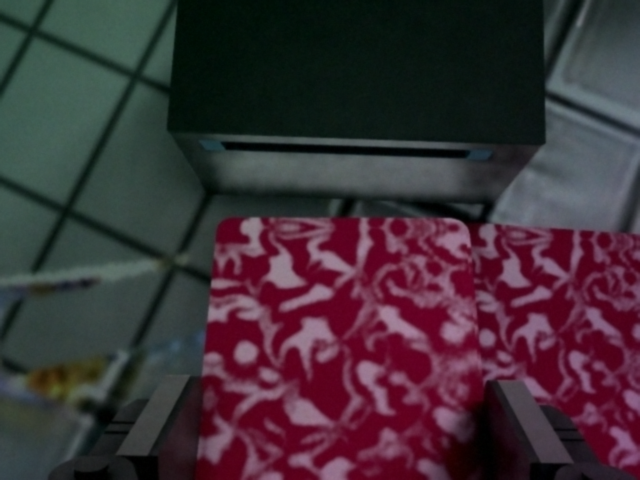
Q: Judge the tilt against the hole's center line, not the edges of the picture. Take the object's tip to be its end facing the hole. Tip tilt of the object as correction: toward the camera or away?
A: As correction, the tip should be tilted 19° toward the camera.
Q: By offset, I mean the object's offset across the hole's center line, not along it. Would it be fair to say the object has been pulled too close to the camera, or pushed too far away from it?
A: pulled
